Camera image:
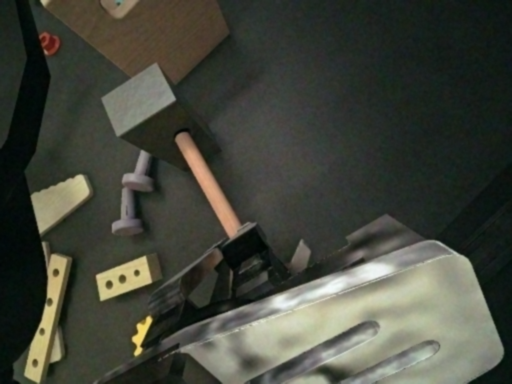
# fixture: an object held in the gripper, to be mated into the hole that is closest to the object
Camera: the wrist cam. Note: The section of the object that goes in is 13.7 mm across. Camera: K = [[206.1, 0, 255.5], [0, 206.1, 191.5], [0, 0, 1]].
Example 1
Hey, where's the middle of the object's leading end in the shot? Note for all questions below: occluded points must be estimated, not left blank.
[181, 136]
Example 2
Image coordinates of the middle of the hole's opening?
[183, 135]
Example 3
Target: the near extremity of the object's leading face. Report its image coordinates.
[179, 132]
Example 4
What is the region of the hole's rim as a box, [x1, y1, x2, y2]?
[173, 128, 192, 141]
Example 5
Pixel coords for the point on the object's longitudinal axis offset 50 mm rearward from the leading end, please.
[208, 183]
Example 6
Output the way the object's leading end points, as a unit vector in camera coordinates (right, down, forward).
[-0.51, -0.84, 0.18]
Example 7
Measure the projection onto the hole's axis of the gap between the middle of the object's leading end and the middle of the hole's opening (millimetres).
2 mm
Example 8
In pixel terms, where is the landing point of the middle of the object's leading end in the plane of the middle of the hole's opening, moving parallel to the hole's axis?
[181, 134]
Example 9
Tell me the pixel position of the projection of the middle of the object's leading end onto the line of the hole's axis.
[184, 136]
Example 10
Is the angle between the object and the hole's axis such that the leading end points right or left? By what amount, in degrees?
left, 3 deg
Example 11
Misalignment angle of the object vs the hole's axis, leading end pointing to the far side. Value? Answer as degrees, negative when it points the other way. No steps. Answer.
-2
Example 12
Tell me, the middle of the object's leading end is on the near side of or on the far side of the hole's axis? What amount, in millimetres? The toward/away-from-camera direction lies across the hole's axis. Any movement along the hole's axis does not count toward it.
near side, 2 mm
